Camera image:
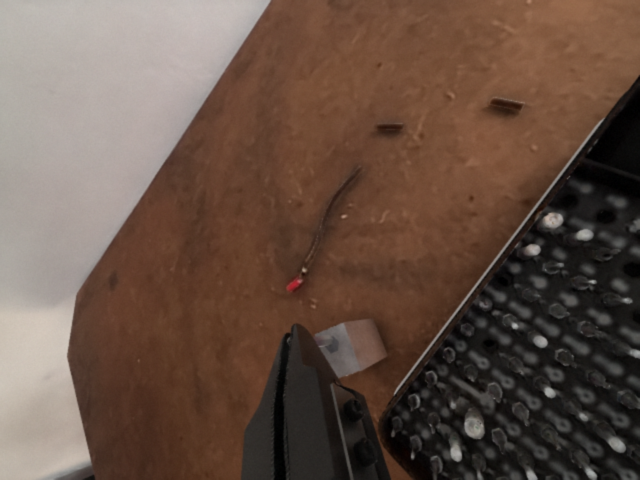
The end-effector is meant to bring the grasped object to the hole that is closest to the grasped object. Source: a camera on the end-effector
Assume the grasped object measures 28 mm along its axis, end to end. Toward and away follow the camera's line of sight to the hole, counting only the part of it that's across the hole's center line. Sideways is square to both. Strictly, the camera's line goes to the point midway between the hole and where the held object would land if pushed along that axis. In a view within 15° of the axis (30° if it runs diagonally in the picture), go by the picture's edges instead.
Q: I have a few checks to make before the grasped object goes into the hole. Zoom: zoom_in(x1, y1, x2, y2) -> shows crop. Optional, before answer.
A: zoom_in(280, 280, 380, 380)
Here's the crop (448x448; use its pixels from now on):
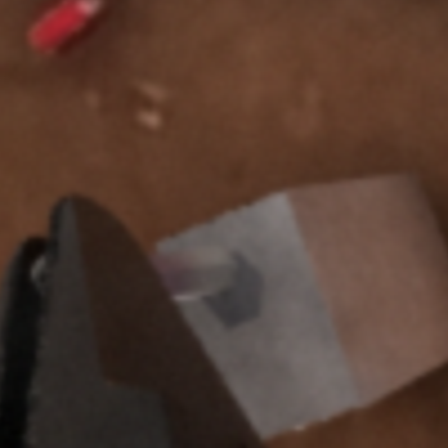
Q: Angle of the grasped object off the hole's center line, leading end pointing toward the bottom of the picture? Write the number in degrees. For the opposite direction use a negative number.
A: 2
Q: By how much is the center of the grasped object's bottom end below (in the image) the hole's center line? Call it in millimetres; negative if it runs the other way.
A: -2.0
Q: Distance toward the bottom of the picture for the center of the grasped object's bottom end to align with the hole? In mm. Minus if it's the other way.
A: 2.0
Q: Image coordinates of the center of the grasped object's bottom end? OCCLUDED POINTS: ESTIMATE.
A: (216, 270)
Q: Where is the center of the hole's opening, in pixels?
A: (231, 288)
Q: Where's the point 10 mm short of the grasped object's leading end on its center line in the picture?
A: (168, 276)
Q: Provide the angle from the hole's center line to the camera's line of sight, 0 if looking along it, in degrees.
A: 27°
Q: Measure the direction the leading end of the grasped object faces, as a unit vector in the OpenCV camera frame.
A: [0.47, 0.23, 0.85]
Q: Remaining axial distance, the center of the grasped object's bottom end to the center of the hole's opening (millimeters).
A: 2.5 mm
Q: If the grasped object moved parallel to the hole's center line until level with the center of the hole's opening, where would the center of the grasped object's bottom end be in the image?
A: (227, 267)
